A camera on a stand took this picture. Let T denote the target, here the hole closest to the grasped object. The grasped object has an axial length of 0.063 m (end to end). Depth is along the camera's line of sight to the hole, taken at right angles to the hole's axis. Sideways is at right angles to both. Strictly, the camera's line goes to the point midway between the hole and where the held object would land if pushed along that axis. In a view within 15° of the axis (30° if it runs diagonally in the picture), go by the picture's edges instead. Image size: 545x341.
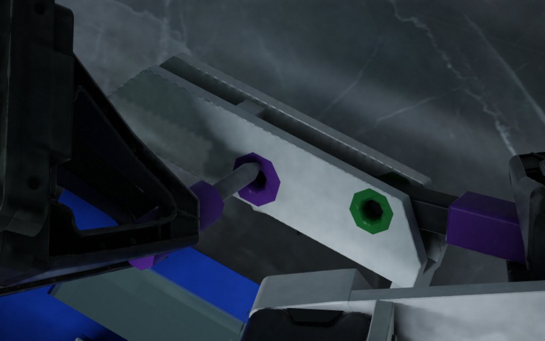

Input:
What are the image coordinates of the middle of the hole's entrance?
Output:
(255, 179)

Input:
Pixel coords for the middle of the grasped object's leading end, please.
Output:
(257, 166)

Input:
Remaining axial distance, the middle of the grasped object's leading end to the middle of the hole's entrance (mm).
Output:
1.1 mm

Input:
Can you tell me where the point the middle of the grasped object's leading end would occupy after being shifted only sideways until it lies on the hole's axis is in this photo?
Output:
(253, 180)

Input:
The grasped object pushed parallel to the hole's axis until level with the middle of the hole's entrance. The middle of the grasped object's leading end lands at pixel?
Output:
(259, 164)

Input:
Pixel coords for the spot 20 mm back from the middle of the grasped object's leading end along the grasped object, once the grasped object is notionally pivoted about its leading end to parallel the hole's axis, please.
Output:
(224, 186)

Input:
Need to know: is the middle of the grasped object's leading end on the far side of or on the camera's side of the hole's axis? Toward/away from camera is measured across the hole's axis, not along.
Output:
camera's side

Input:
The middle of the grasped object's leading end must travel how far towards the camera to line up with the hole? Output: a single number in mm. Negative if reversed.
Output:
-4.3

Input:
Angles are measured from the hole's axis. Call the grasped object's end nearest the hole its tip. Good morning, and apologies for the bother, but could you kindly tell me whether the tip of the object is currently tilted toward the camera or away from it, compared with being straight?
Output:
Toward
